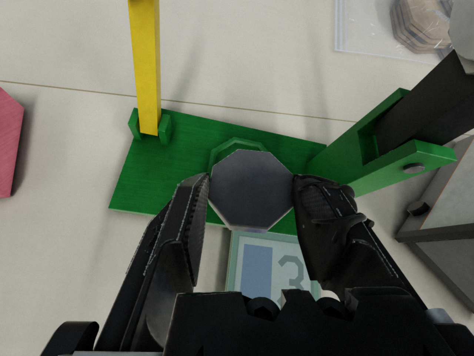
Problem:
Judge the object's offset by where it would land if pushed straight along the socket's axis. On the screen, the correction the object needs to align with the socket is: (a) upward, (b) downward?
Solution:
(a) upward
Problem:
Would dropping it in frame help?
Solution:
No
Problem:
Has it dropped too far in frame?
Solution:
Yes
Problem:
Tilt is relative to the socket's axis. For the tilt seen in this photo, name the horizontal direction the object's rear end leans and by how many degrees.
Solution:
Left, 9°
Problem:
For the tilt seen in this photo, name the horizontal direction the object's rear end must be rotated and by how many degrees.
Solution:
Right, 9°
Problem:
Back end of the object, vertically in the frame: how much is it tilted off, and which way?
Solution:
4°, up
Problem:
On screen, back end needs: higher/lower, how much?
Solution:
Lower, 4°
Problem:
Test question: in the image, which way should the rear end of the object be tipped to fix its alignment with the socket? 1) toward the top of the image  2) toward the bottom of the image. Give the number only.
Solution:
2
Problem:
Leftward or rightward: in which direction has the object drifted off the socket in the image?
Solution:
Leftward
